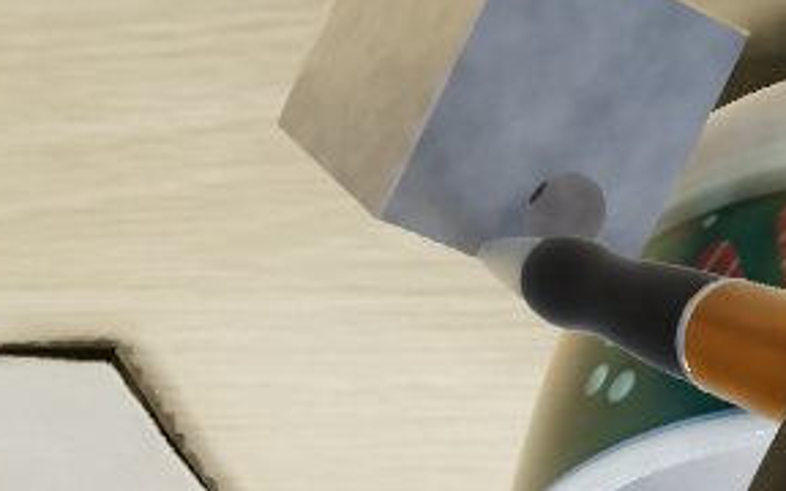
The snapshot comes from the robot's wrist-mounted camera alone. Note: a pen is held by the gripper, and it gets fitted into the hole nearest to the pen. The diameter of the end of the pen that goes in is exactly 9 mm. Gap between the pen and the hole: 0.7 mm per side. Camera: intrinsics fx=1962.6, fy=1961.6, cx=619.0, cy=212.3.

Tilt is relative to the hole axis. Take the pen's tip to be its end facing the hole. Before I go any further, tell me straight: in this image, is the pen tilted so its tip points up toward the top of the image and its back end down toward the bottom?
No
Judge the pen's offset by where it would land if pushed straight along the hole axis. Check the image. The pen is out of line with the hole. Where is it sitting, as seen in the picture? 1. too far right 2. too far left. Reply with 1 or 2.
2
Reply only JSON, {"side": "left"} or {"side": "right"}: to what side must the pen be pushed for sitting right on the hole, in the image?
{"side": "right"}
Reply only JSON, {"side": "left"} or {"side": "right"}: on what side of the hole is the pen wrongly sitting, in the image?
{"side": "left"}
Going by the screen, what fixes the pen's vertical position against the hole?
Bring it higher
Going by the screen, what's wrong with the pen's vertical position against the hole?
It's low
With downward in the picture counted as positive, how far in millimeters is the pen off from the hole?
+2.8 mm
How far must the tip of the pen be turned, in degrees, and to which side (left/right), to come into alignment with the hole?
5 degrees, right
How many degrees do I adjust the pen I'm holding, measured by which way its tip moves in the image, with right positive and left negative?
5°
